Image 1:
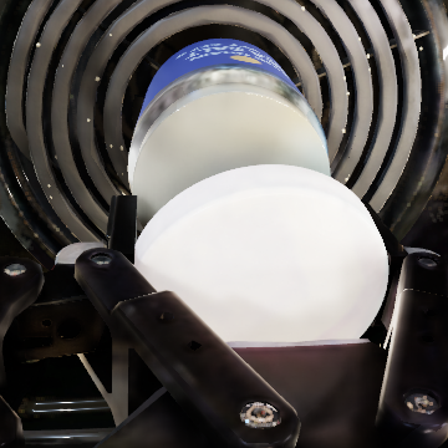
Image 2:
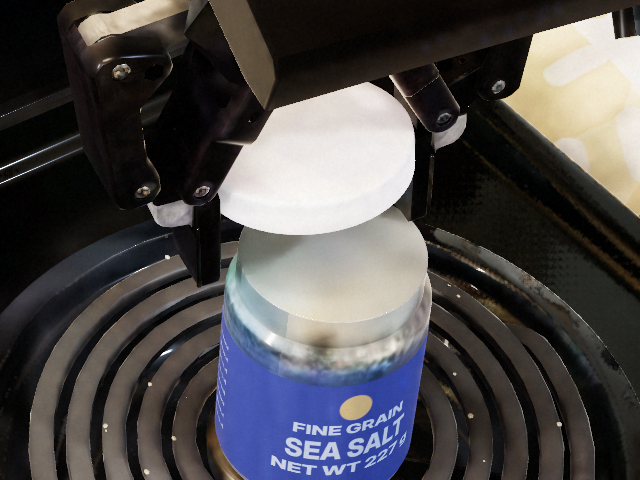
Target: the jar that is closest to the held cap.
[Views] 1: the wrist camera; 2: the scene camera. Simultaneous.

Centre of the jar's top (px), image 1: (232, 190)
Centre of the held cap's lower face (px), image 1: (255, 276)
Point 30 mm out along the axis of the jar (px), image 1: (242, 237)
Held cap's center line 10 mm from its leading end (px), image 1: (262, 301)
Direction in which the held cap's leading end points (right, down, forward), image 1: [-0.02, -0.43, 0.90]
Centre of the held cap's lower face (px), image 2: (305, 165)
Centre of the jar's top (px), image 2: (333, 251)
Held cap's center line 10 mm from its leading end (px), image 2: (304, 138)
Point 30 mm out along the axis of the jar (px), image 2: (342, 179)
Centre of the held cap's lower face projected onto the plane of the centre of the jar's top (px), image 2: (298, 227)
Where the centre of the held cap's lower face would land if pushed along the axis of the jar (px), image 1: (246, 231)
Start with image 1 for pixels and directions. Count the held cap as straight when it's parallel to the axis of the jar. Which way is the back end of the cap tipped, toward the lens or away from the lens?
Away from the lens
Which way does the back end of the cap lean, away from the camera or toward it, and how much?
Away from the camera, 8 degrees.
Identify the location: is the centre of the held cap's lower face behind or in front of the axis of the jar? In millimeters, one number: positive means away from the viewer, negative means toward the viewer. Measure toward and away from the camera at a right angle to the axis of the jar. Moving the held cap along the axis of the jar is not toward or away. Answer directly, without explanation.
14.3
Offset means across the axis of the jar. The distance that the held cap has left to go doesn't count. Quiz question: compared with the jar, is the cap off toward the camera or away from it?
Away from it
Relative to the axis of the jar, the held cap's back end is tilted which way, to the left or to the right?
Right
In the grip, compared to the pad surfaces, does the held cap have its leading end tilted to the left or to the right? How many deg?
1° left
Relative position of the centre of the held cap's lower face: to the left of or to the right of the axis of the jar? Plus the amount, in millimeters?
1.4 mm right
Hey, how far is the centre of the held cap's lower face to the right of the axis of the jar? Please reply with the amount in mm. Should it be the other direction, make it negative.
1.4
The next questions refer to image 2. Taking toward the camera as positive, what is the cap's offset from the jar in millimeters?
-8.9 mm
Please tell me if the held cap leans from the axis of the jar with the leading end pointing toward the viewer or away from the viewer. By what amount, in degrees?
4° toward
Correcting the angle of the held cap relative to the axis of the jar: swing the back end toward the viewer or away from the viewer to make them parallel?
Toward
